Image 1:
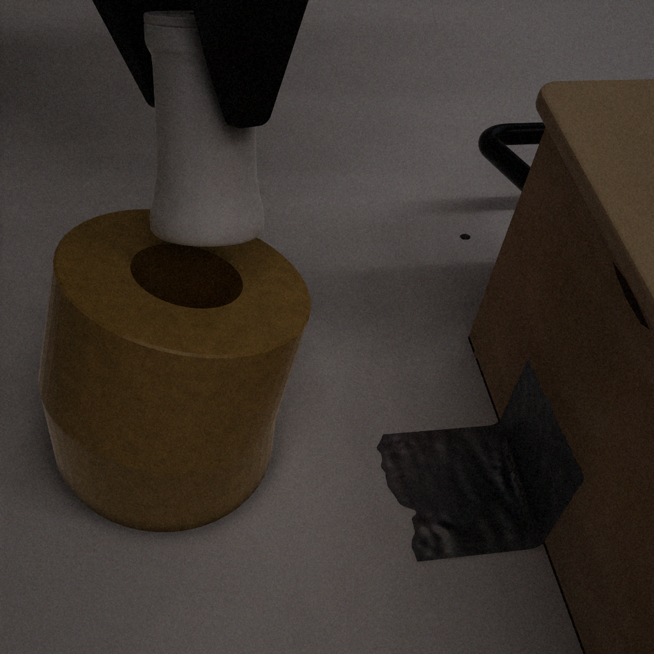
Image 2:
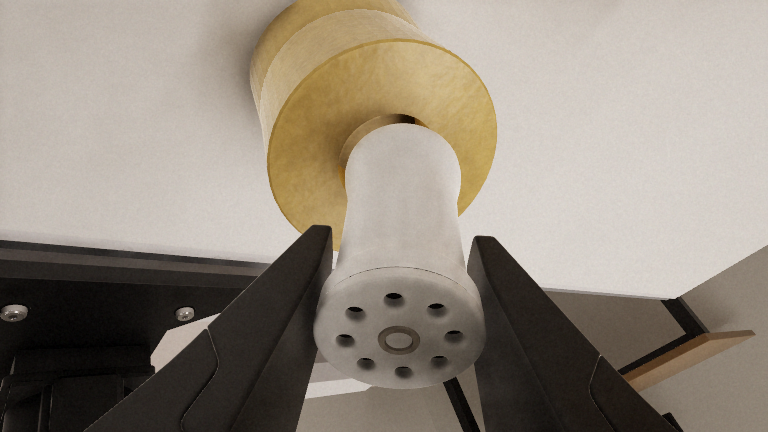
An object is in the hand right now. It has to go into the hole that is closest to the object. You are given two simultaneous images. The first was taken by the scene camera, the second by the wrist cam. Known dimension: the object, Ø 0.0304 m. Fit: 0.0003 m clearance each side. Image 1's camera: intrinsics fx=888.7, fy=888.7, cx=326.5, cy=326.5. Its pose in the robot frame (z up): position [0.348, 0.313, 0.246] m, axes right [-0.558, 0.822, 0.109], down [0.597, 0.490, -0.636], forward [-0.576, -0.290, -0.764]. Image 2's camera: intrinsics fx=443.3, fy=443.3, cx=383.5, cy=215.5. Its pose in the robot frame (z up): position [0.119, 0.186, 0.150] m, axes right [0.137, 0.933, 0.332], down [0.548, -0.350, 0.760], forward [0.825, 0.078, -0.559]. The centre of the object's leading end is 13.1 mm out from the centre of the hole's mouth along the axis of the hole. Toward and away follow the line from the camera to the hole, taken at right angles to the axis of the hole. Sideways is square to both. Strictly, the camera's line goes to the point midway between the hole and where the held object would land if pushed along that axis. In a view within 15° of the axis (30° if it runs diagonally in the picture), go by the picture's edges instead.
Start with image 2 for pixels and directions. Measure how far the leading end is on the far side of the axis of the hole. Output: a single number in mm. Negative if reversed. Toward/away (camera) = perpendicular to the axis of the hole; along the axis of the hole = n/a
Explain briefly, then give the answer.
Image 2: leading end at (402, 173), hole at (389, 163)
Image 1: leading end at (207, 231), hole at (187, 274)
Let g be the gap along the axis, d the offset away from image 2's camera, and s the offset to the right in image 2
s ≈ 1.7 mm
In image 2 it looks 4.2 mm out along the axis: 0.54 g + 0.84 d - 0.01 s = 4.2
In image 1 it looks 12.5 mm out along the axis: 0.84 g - 0.51 d - 0.16 s = 12.5
Solving: g = 13.1 mm, d = -3.4 mm
Answer: -3.4
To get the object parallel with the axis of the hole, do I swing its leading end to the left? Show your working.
Leading end at (402, 173)
50 mm back along its center line: (399, 315)
If it were straight, that would be at (486, 304)
The difference has a component of 78.3 px to the left
At about 5.53 px/mm, that's 78.3 / 5.53 = 14.2 mm
Its rear end leans asin(14.2 / 50) = 16° that way, so its leading end points to the right
Answer: Yes
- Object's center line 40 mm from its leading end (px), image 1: (205, 78)
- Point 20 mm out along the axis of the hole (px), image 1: (201, 211)
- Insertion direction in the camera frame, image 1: [-0.27, 0.79, 0.55]
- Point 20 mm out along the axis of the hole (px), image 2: (410, 198)
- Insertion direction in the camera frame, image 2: [-0.27, -0.55, 0.79]
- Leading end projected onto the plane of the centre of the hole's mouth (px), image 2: (389, 151)
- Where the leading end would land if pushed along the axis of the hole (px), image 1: (198, 271)
